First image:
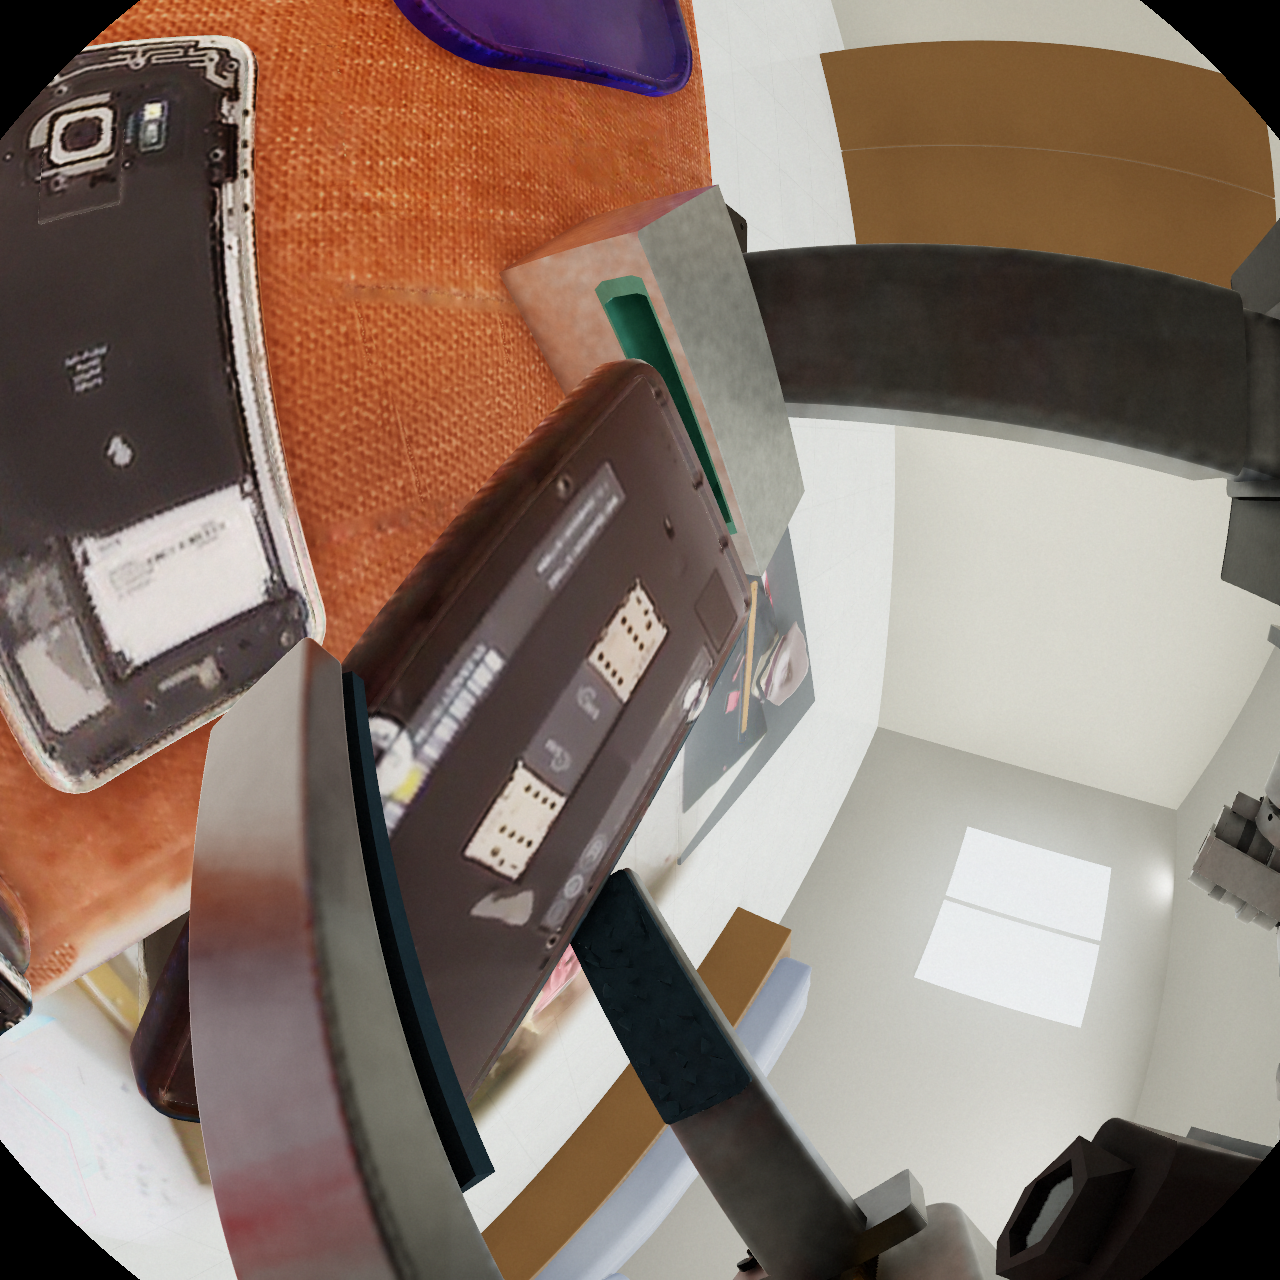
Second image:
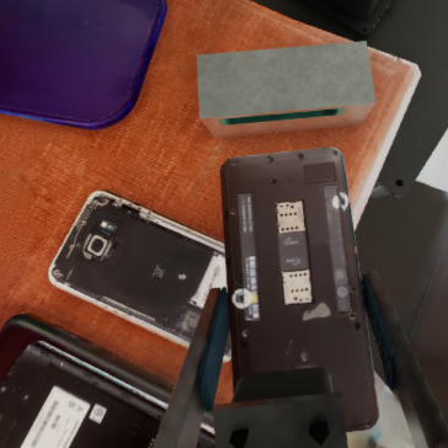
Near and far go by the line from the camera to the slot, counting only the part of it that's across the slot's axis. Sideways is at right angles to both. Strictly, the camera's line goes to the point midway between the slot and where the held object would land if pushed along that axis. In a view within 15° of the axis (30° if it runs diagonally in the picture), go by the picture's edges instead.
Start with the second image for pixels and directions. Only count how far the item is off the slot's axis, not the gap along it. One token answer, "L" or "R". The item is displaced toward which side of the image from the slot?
L
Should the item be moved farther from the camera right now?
Yes
